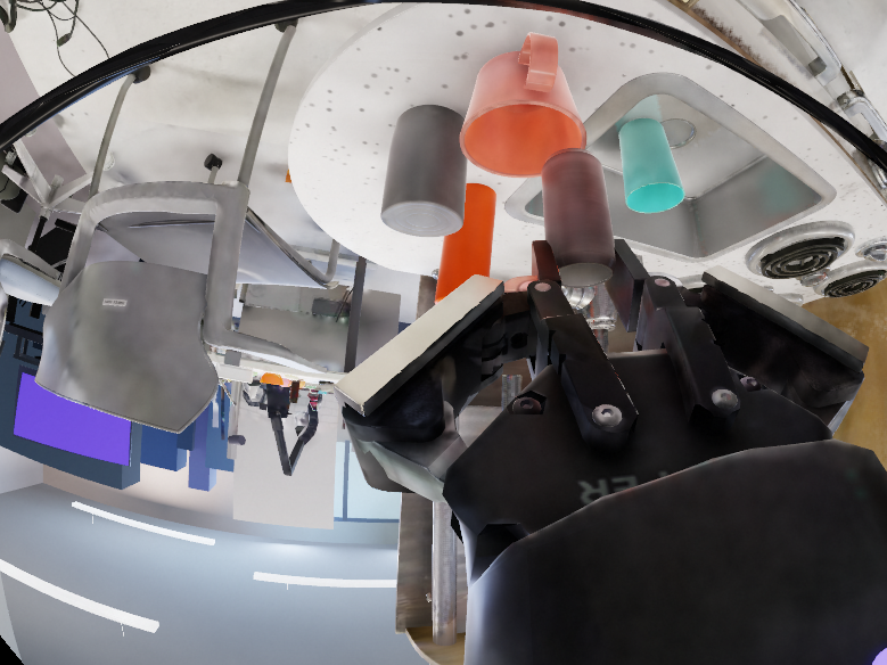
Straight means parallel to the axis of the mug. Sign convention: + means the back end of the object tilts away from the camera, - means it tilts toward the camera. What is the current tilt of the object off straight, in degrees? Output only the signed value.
-5

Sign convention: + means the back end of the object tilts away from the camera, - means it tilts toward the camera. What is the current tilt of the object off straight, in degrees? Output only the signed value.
-5

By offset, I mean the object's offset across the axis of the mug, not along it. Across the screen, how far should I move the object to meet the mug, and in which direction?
21.0 mm to the left

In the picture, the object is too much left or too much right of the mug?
Too much right

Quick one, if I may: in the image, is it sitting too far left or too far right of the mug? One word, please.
right
